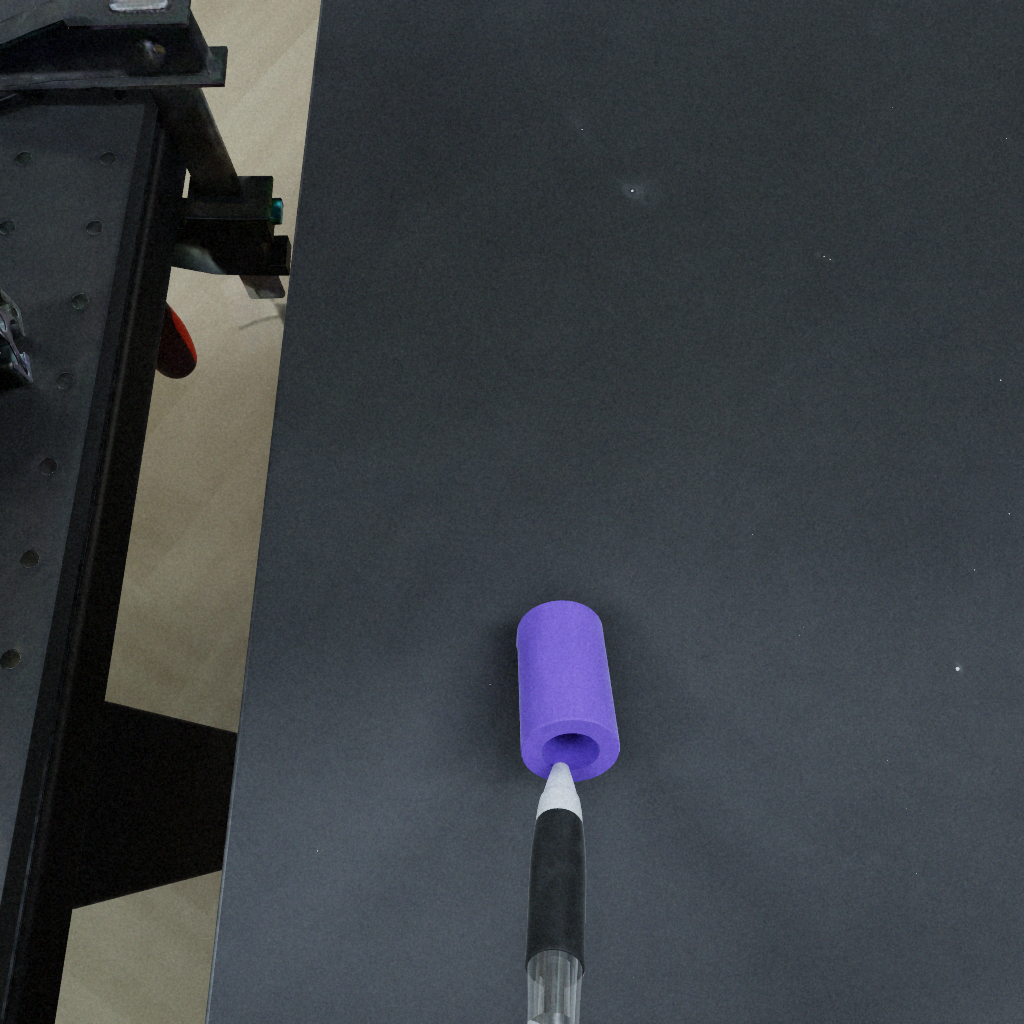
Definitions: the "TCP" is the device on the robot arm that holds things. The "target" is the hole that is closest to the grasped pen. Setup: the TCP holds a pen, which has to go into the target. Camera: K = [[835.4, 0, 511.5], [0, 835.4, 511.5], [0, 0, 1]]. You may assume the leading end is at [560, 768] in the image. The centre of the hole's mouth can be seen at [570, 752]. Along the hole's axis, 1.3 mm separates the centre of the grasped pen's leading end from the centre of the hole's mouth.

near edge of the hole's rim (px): [569, 733]
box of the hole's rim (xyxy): [541, 733, 599, 770]
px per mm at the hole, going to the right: 4.2
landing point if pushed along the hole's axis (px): [560, 763]
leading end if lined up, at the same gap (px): [571, 756]
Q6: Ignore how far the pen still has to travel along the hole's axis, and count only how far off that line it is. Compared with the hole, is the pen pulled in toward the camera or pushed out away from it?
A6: Pushed out
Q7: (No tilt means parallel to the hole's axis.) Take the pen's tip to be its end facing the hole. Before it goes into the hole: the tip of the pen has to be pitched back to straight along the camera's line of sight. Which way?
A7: Toward the lens
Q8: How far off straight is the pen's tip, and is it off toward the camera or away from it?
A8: 12.5°, away from the camera
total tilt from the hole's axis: 13.1°
